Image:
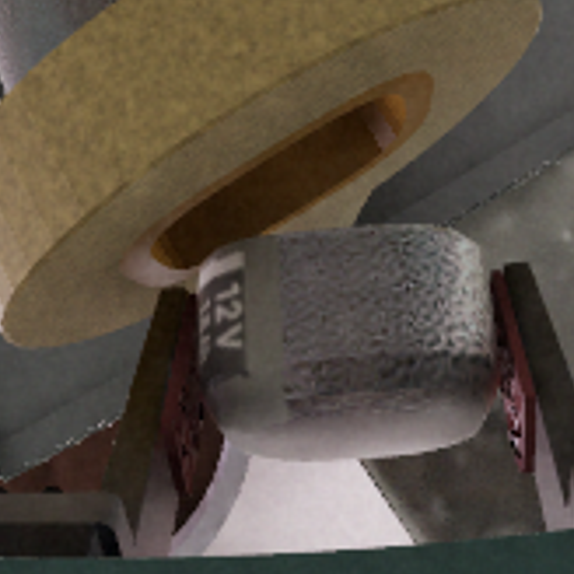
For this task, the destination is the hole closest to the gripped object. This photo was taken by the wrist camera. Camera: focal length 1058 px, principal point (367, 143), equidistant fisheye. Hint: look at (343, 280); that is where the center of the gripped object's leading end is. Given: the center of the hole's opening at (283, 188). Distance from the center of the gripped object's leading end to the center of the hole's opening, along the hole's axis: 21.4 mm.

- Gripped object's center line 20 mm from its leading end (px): (350, 381)
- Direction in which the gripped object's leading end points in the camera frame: [-0.07, -0.86, 0.50]
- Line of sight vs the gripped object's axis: 67°
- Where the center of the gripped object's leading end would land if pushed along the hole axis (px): (284, 187)
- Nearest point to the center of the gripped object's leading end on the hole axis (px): (342, 281)
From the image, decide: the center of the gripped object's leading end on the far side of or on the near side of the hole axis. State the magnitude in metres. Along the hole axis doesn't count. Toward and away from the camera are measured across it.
Unclear from this view: probably between 0.0100 m to the near side and 0.0040 m to the far side. I'd look again from closer, or from another side.
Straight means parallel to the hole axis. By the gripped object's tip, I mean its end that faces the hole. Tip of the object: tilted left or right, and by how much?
Right by 26°
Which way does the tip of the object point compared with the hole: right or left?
Right
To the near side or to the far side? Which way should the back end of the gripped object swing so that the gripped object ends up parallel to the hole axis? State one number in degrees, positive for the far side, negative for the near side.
+19
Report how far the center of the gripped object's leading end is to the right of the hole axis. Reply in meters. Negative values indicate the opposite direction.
+0.0003
